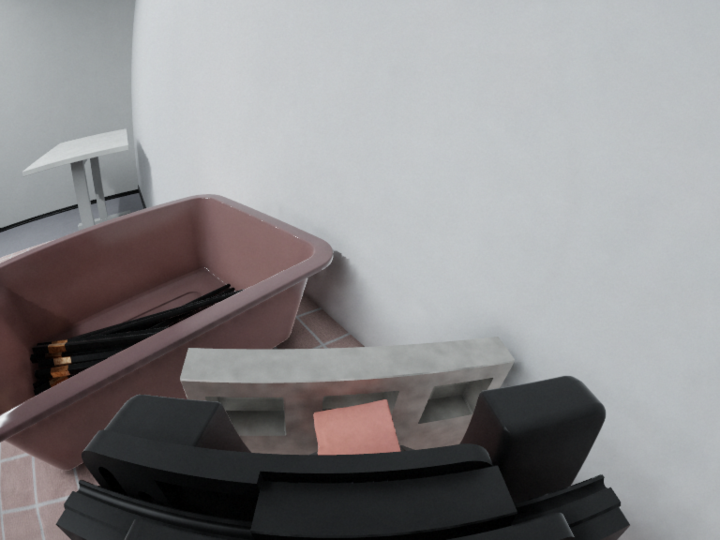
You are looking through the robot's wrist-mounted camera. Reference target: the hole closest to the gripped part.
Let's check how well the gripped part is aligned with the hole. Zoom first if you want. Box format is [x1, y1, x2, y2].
[240, 350, 410, 520]
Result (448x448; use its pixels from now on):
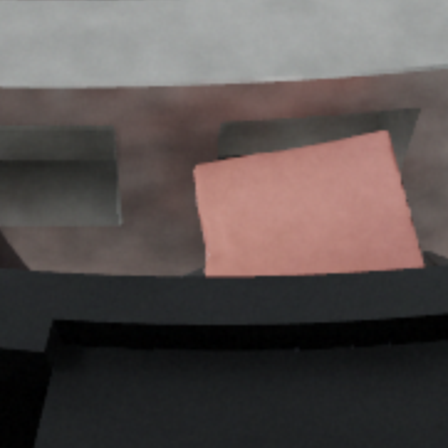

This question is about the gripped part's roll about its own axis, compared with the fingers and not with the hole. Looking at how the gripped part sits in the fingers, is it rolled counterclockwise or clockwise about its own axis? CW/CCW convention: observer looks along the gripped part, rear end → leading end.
counterclockwise

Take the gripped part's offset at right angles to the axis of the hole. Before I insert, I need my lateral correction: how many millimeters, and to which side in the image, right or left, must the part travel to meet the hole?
3 mm, right

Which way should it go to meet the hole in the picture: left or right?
Right

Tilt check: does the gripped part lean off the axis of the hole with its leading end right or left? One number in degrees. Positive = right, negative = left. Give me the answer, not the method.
1

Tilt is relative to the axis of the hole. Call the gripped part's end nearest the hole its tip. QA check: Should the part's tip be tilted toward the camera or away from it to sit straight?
The tip should be tilted 5° away from the camera.

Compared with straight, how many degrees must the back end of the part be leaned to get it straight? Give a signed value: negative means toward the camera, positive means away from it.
-5°

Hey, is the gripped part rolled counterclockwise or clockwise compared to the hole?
counterclockwise

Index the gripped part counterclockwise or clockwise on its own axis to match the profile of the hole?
clockwise

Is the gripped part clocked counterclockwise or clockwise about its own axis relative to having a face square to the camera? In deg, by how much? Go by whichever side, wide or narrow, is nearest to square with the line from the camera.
counterclockwise, 1°

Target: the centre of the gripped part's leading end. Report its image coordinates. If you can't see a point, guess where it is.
[299, 186]

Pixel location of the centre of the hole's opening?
[312, 169]

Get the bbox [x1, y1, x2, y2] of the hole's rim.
[213, 106, 421, 221]

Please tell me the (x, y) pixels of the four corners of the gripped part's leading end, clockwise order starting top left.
[191, 162], [387, 126], [391, 203], [223, 234]

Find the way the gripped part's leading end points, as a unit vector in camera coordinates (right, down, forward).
[-0.17, -0.58, 0.80]

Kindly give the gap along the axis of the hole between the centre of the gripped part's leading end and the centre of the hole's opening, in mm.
3 mm

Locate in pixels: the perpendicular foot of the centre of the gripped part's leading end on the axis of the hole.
[315, 183]

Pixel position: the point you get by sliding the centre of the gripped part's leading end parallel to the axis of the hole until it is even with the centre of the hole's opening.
[296, 172]
